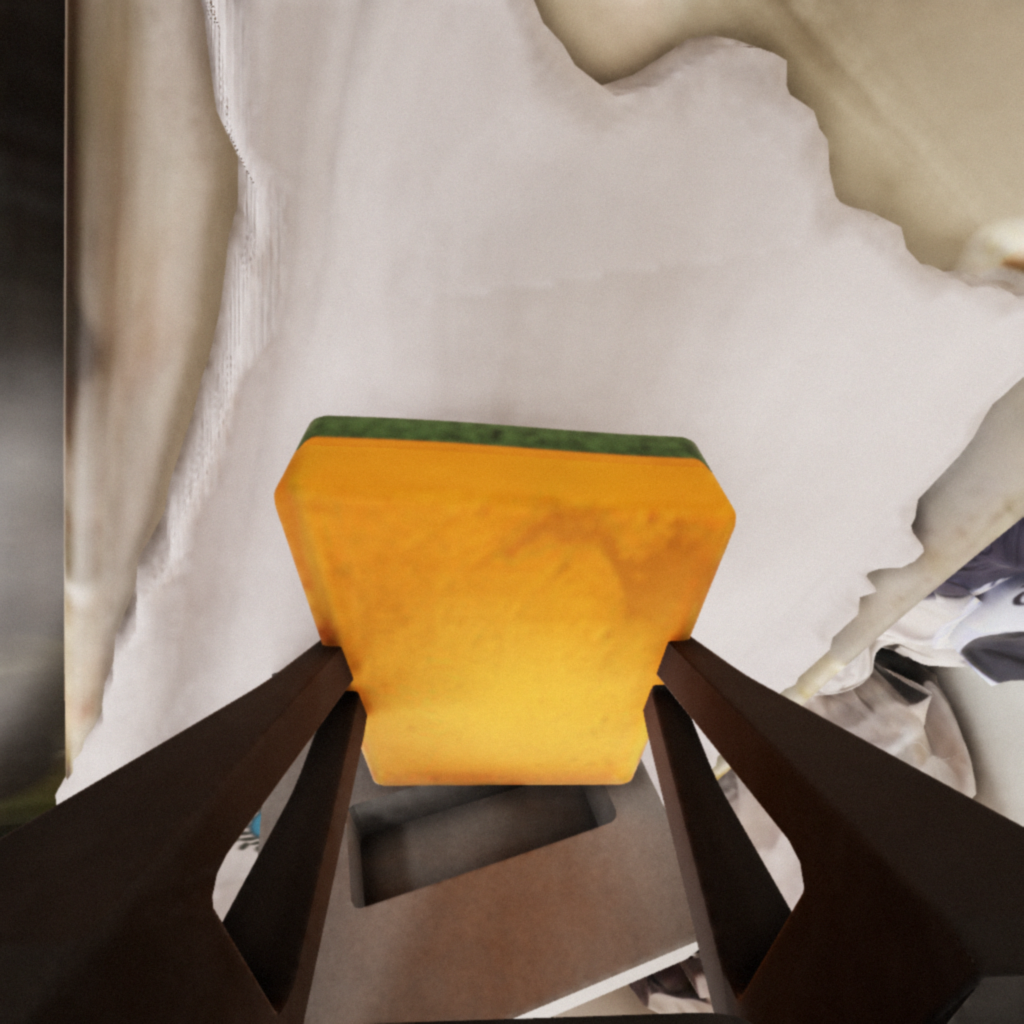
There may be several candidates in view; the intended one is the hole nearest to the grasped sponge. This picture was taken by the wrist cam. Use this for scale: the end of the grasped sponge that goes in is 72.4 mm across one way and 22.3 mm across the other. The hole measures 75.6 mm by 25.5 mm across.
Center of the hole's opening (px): (482, 813)
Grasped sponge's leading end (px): (503, 748)
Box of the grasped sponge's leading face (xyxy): [376, 713, 628, 788]
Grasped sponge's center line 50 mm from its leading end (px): (508, 650)
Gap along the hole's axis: 12.4 mm
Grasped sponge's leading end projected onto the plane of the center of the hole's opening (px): (502, 767)

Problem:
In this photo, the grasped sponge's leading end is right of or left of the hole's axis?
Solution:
Right

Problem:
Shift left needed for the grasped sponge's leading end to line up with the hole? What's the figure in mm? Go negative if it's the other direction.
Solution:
5.9

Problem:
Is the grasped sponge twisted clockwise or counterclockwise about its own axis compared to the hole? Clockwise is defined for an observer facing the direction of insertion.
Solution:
Clockwise

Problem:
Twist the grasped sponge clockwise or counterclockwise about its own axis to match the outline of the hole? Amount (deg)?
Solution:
Counterclockwise, 15 degrees

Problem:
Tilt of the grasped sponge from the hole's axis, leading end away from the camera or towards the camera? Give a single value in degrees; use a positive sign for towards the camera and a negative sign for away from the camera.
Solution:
-1

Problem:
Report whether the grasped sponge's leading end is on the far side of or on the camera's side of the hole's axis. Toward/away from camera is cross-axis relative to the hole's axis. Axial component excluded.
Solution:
Far side
